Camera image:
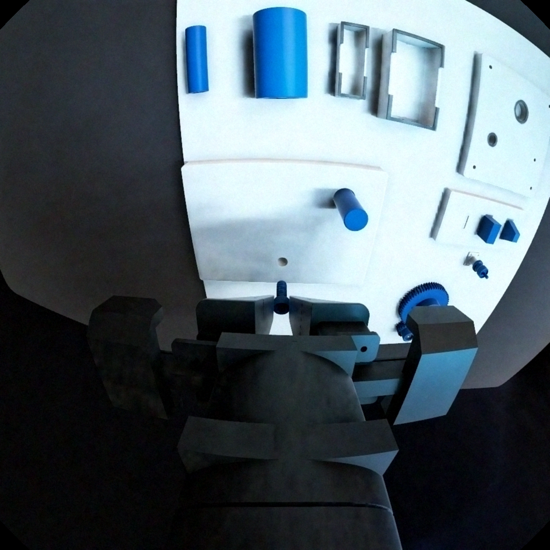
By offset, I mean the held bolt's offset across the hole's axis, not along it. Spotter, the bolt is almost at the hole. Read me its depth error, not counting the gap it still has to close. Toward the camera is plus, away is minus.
-8.8 mm
